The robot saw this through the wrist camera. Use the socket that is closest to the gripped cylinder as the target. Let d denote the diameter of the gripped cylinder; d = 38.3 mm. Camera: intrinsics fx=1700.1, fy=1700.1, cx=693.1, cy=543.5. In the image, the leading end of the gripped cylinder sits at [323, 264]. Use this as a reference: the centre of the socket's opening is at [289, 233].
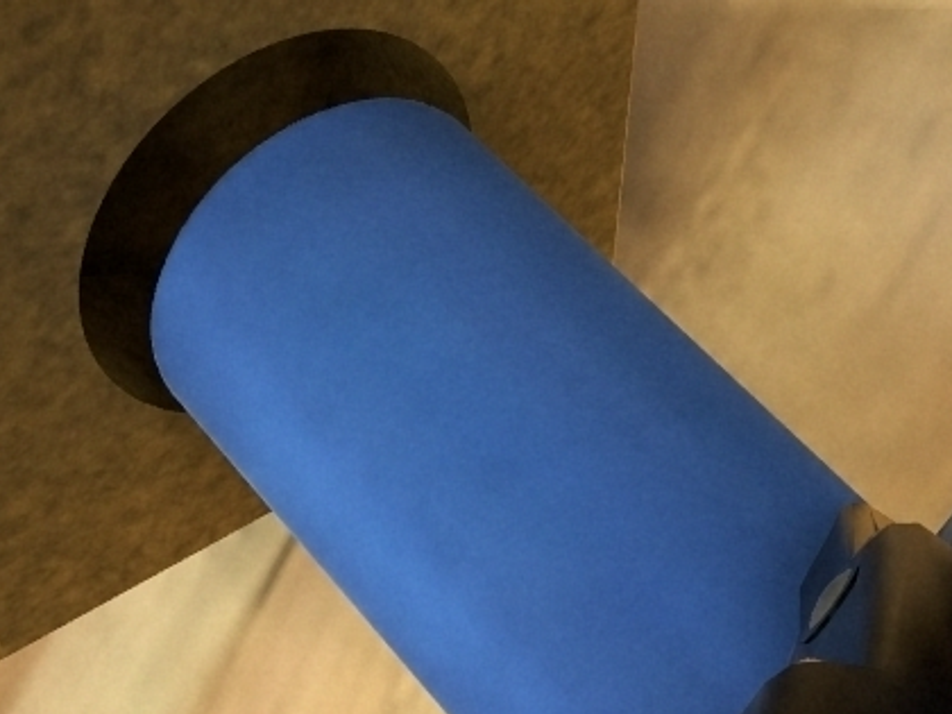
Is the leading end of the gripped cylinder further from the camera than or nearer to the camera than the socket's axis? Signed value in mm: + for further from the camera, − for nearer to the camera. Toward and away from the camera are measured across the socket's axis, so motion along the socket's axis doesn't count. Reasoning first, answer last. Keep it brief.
Leading end at [323, 264], socket at [289, 233]
Gap along the axis ≈ 2.4 mm
Pushed straight in, it lands at [309, 249]
Its miss has a component of 25.6 px further from the camera
Scale that way ≈ 6.78 px/mm
Offset = 25.6 / 6.78 = 3.8 mm
Answer: 3.8
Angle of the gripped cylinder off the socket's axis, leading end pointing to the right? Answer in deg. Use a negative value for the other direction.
1
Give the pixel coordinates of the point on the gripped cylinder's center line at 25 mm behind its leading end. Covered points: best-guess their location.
[477, 424]
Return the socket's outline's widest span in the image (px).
456 px
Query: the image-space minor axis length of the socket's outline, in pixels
306 px
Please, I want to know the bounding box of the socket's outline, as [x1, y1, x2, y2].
[79, 28, 472, 413]
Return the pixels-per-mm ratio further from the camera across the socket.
6.9
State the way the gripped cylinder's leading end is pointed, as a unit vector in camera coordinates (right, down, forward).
[-0.65, -0.65, 0.39]
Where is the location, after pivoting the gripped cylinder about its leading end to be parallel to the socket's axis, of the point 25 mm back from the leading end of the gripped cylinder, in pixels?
[479, 421]
